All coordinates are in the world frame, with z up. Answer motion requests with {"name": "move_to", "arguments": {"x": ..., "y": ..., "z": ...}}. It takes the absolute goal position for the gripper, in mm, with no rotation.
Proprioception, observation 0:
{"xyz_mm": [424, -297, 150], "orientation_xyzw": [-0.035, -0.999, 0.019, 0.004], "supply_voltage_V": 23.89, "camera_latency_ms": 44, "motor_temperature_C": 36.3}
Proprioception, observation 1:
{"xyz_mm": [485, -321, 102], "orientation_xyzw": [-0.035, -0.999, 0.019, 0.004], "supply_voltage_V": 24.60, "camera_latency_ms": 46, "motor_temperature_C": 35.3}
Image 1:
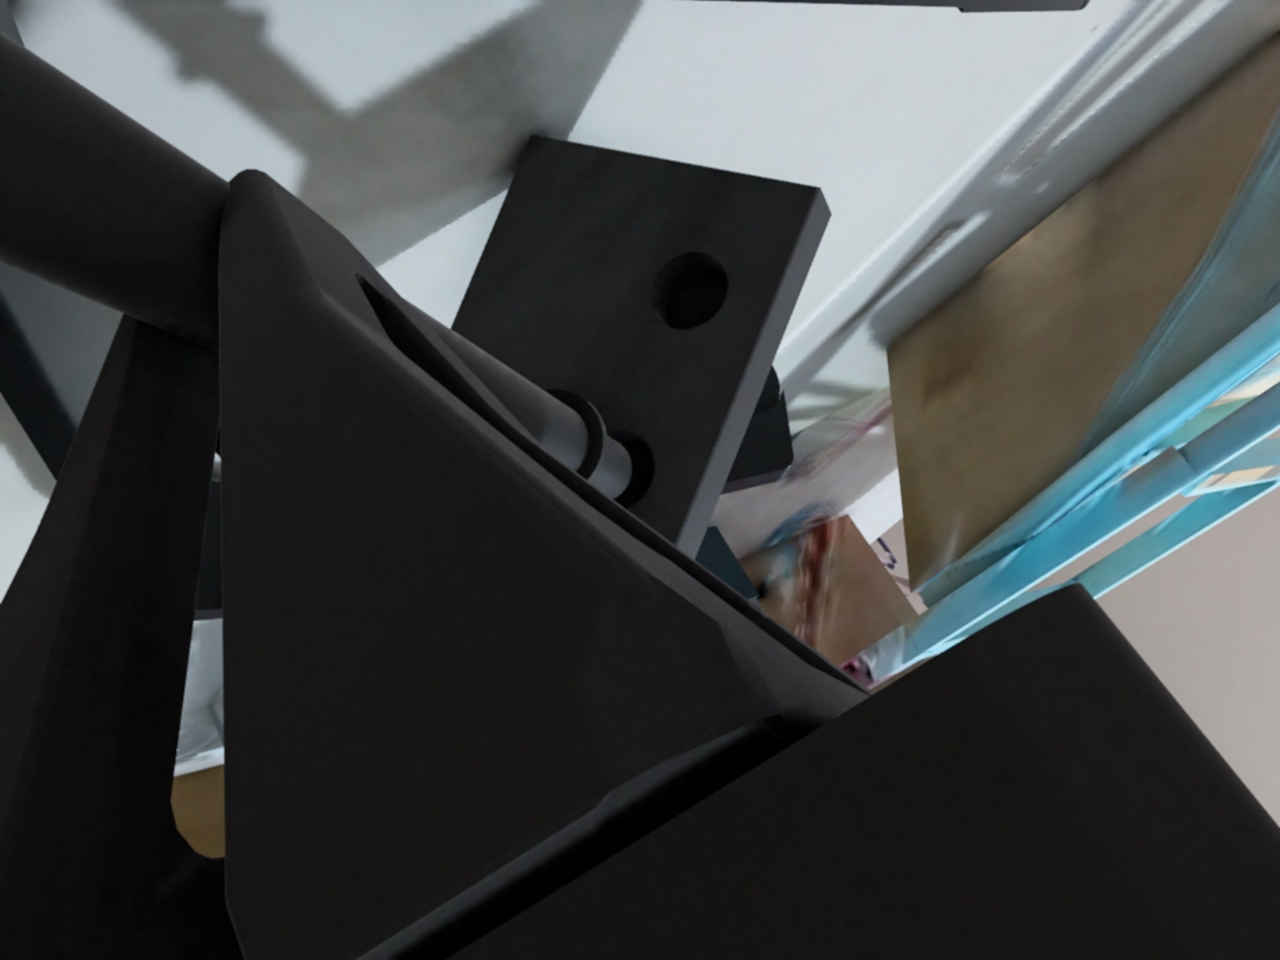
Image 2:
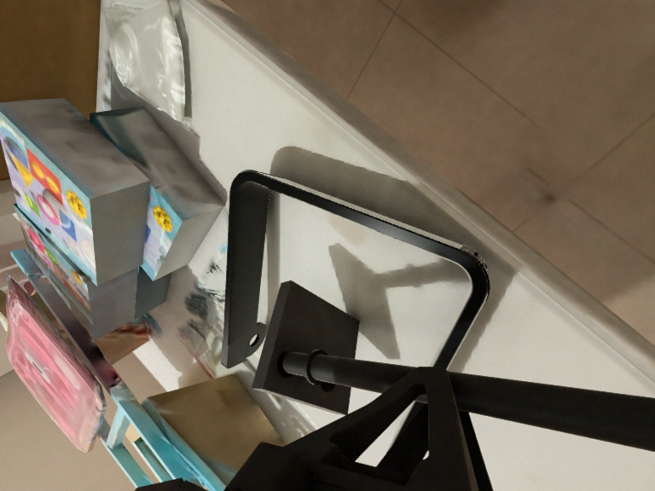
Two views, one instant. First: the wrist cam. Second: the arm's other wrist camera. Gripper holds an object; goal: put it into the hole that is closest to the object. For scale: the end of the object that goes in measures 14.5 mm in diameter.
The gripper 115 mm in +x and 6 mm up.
{"name": "move_to", "arguments": {"x": 600, "y": -321, "z": 108}}
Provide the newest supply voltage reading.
24.60 V
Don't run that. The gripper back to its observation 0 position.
{"name": "move_to", "arguments": {"x": 424, "y": -297, "z": 150}}
